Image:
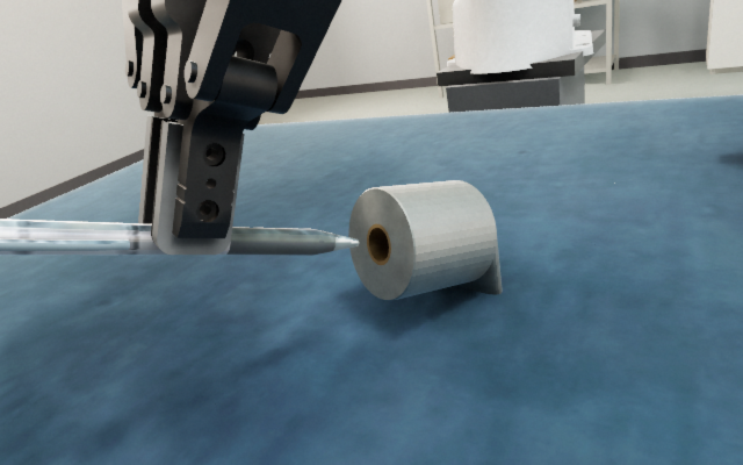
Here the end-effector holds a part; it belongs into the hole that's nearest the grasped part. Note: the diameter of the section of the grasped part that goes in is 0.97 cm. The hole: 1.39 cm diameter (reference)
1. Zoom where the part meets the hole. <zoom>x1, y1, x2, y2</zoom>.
<zoom>260, 160, 410, 310</zoom>
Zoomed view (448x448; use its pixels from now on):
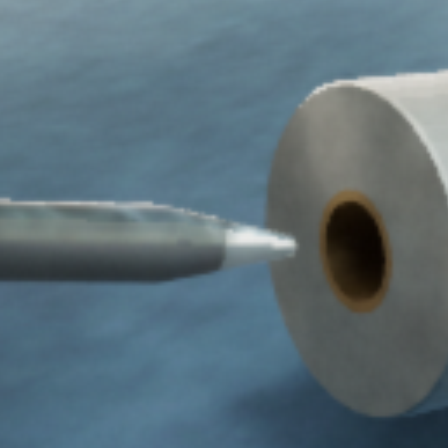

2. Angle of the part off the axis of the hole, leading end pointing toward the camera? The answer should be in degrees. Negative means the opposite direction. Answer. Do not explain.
-5

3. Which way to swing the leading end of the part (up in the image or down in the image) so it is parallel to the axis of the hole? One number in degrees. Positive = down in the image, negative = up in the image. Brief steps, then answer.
Leading end at (289, 246)
30 mm back along its center line: (89, 242)
If it were straight, that would be at (82, 278)
The difference has a component of 33.9 px up in the image
At about 8.28 px/mm, that's 33.9 / 8.28 = 4.1 mm
Its back end leans asin(4.1 / 30) = 8° that way, so its leading end points down in the image
Answer: -8

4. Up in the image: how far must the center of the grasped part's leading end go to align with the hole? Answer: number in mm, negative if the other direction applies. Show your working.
Leading end at (289, 246), hole at (354, 251)
Gap along the axis ≈ 9.9 mm
Pushed straight in, it lands at (350, 236)
Its miss has a component of 15.5 px up in the image
Scale that way ≈ 7.38 px/mm
Offset = 15.5 / 7.38 = 2.1 mm
Answer: -2.1
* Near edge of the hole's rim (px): (384, 247)
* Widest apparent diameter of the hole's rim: 103 px
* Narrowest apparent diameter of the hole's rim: 58 px
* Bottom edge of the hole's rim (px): (362, 302)
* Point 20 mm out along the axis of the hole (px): (227, 272)
